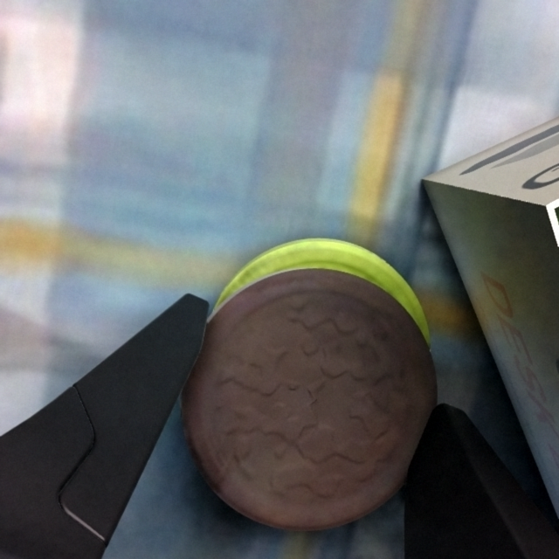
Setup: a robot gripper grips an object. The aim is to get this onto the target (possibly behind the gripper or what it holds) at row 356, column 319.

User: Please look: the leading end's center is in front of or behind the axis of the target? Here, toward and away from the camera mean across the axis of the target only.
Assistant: Behind

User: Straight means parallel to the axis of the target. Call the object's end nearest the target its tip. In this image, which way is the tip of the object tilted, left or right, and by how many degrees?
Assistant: Left, 12 degrees

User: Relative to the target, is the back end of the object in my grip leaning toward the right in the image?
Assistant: Yes

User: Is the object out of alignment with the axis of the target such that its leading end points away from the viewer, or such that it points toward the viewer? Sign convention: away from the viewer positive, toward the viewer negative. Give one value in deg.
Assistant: +8

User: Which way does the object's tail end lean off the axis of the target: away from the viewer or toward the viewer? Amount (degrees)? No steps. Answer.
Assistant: 8° toward
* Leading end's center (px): (306, 393)
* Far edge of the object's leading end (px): (332, 511)
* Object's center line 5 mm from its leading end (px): (313, 399)
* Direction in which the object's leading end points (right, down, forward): [-0.19, -0.03, 0.98]
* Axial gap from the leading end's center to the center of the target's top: 10.7 mm
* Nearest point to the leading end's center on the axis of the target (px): (323, 376)
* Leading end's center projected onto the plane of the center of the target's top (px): (303, 371)
